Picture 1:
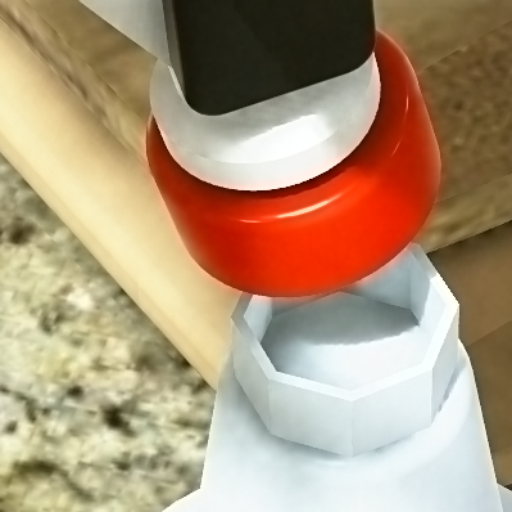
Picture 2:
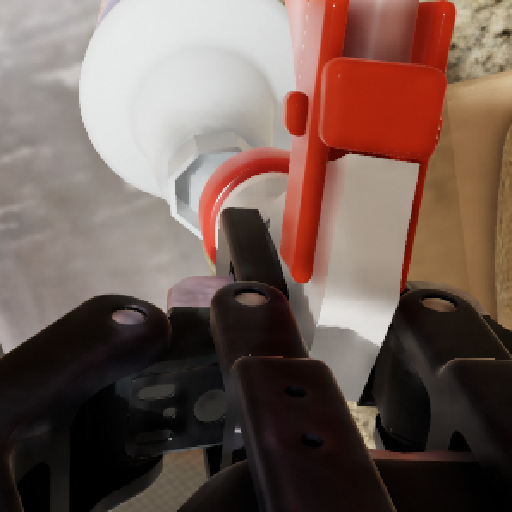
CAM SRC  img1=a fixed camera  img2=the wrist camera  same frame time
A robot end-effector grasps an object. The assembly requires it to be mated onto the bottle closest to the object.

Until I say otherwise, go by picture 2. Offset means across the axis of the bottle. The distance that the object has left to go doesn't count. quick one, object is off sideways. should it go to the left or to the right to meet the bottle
to the left
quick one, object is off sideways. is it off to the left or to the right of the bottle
to the right
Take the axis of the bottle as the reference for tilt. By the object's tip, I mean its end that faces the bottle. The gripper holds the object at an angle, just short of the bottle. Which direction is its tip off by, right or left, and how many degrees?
Left, 3 degrees
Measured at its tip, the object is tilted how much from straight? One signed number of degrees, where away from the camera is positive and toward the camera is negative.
+12°
